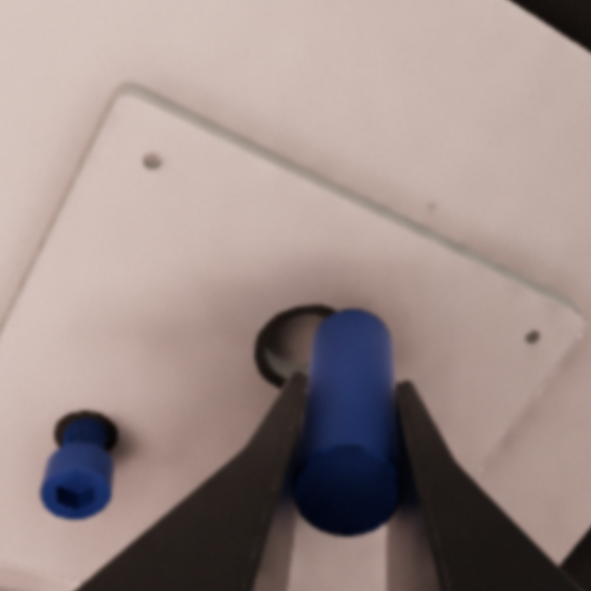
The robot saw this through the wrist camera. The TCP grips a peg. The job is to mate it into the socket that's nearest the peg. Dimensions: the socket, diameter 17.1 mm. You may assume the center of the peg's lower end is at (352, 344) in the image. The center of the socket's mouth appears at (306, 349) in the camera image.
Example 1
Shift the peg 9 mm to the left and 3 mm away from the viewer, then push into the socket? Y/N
No. Swing the peg's tail end 9 degrees to the right and 9 degrees away from the viewer, pivoting on its leading end. Then make that move, and slide it straight in.
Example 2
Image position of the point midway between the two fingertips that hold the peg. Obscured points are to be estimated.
(354, 408)
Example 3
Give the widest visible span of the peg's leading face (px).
80 px
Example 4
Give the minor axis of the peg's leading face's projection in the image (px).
72 px
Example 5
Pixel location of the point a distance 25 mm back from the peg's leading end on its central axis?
(350, 407)
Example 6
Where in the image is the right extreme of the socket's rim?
(345, 338)
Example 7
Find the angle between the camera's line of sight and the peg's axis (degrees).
26 degrees
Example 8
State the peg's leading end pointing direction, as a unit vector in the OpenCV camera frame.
[-0.01, -0.34, 0.94]
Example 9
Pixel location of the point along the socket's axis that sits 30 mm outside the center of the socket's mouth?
(327, 440)
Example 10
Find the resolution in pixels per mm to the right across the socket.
4.8
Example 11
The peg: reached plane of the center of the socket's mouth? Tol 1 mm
no
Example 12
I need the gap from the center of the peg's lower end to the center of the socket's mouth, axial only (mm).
7 mm
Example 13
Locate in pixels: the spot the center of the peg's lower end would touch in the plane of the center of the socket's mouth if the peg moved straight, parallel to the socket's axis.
(346, 326)
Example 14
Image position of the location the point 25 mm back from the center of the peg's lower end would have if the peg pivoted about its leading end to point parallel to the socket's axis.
(376, 420)
